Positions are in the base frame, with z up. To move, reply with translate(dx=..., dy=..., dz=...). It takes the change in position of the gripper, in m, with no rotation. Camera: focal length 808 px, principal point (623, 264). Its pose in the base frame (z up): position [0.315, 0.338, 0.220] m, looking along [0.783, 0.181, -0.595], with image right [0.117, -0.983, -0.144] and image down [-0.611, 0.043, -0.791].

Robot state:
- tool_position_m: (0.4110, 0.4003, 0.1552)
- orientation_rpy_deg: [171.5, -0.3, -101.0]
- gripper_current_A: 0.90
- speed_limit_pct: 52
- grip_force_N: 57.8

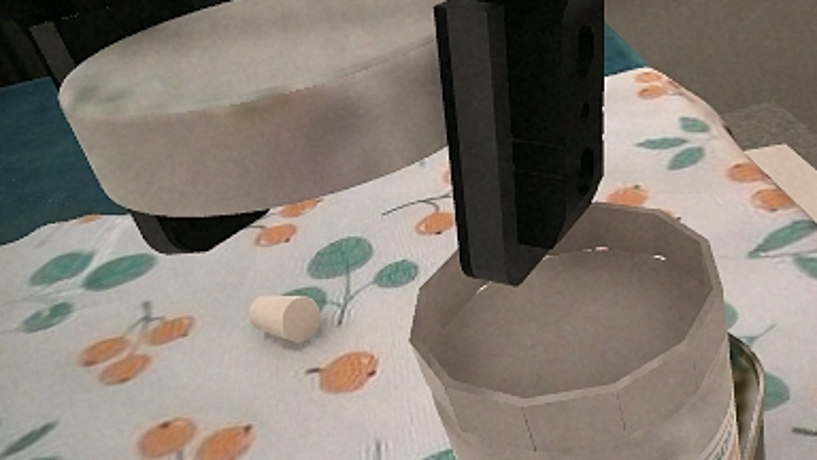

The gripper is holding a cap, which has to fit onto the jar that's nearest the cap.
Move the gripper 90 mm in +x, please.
translate(dx=0.0900, dy=0.0000, dz=0.0000)
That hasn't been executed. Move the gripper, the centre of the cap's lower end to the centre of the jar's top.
translate(dx=-0.0023, dy=-0.0308, dz=-0.0306)
